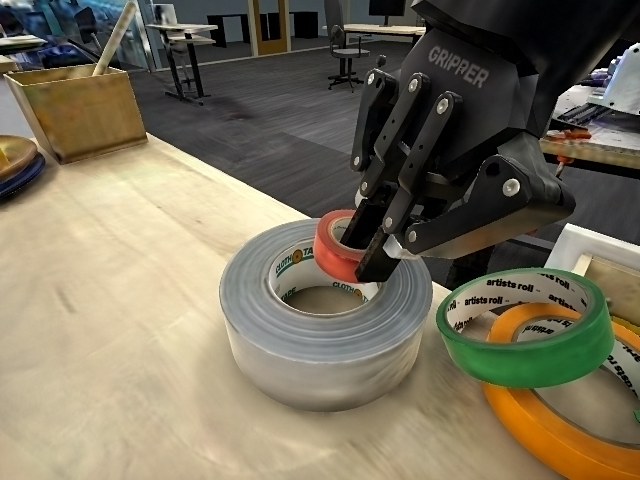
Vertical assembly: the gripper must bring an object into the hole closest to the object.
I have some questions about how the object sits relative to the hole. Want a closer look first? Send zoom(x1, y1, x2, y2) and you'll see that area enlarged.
zoom(230, 90, 520, 380)
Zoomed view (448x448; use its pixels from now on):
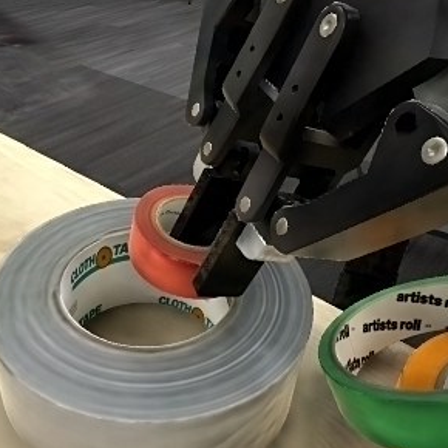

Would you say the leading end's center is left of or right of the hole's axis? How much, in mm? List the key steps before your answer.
Leading end at [188, 254], hole at [148, 281]
Gap along the axis ≈ 9.1 mm
Pushed straight in, it lands at [187, 269]
Its miss has a component of 38.8 px right
Scale that way ≈ 2.25 px/mm
Offset = 38.8 / 2.25 = 17.2 mm
Answer: Right, 17.2 mm

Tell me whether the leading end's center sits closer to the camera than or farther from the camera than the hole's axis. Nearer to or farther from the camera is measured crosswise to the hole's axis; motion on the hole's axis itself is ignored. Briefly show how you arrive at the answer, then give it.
Leading end at [188, 254], hole at [148, 281]
Gap along the axis ≈ 9.1 mm
Pushed straight in, it lands at [187, 269]
Its miss has a component of 13.1 px farther from the camera
Scale that way ≈ 1.48 px/mm
Offset = 13.1 / 1.48 = 8.9 mm
Answer: Farther

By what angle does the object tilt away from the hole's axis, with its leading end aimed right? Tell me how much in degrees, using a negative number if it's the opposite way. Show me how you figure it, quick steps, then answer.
Leading end at [188, 254]
10 mm back along its center line: [192, 237]
If it were straight, that would be at [189, 235]
The difference has a component of 3.3 px right
At about 2.34 px/mm, that's 3.3 / 2.34 = 1.4 mm
Its back end leans asin(1.4 / 10) = 8° that way, so its leading end points left
Answer: -8

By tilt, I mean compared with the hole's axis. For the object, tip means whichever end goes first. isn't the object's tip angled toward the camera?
no

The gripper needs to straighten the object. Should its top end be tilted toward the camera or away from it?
away

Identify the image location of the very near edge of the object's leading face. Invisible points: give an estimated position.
[188, 299]

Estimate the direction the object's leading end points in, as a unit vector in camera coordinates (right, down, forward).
[-0.13, 0.76, 0.64]
